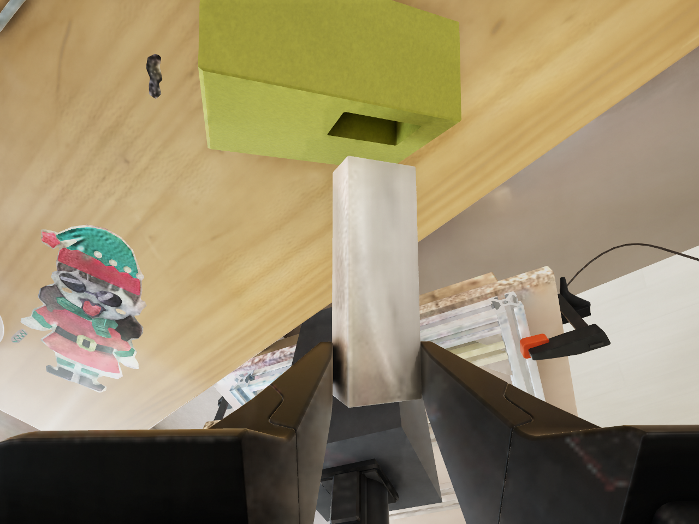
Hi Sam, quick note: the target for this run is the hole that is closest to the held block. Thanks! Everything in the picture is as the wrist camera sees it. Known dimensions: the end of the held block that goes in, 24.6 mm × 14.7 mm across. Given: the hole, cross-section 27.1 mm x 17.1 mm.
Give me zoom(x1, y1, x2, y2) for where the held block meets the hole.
zoom(190, 90, 620, 520)
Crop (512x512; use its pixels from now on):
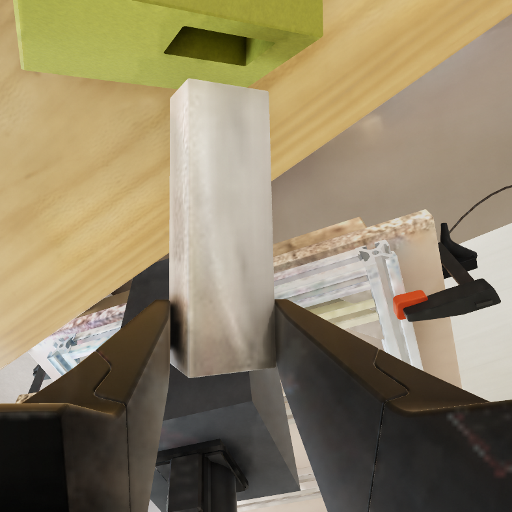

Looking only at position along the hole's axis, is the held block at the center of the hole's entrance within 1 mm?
No

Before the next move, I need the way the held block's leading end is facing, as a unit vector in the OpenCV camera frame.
[0.00, -0.99, 0.12]

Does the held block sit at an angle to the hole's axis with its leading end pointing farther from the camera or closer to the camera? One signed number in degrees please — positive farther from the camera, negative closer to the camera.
+4

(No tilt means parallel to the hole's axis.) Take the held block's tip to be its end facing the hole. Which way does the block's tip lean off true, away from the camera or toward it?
Away

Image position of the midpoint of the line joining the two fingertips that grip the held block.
(214, 318)

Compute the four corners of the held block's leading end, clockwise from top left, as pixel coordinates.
(187, 76), (269, 90), (244, 108), (169, 97)

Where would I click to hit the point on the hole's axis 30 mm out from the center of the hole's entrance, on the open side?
(218, 154)

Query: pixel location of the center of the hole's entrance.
(218, 48)

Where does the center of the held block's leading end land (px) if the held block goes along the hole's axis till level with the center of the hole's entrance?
(218, 52)

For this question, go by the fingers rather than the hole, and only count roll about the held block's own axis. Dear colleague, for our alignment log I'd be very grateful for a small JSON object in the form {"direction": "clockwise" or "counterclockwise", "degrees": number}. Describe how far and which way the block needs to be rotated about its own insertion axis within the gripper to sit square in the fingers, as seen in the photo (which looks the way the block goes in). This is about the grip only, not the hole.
{"direction": "counterclockwise", "degrees": 20}

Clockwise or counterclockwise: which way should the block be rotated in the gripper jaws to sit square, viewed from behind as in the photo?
Counterclockwise

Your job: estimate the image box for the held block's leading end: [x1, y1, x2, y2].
[169, 76, 269, 108]

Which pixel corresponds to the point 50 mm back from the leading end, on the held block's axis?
(220, 271)

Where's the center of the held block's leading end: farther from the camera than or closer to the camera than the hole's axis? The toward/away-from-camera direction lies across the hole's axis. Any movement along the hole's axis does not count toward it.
Farther

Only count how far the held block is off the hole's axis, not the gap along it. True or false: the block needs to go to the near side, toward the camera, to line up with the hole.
True

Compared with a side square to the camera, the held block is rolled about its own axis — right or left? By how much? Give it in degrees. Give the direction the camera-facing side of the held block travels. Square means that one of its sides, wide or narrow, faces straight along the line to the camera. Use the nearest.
Right, 25°

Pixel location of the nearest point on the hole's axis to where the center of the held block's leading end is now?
(218, 90)

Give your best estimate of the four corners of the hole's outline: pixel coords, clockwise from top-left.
(182, 25), (276, 42), (246, 66), (162, 53)
